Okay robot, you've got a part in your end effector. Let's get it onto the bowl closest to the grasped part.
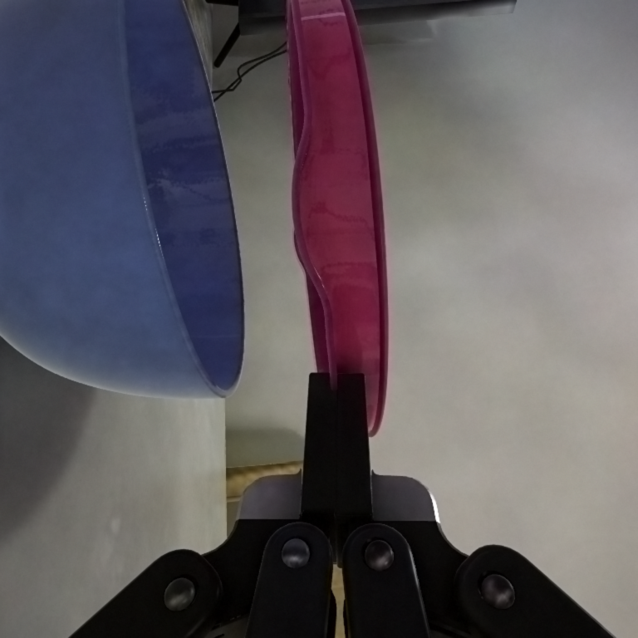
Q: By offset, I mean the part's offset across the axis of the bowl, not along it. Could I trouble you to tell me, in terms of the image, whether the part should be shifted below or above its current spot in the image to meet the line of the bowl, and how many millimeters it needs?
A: Above, 19.1 mm

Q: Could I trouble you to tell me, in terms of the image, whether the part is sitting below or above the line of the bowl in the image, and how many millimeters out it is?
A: Below, 19.1 mm

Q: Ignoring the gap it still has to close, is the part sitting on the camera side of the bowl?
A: No

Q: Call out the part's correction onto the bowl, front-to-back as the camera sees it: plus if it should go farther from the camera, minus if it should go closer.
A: -8.5 mm

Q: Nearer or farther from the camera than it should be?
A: farther

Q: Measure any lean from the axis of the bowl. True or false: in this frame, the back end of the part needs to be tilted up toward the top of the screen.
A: True

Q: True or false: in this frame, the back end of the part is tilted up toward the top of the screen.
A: False
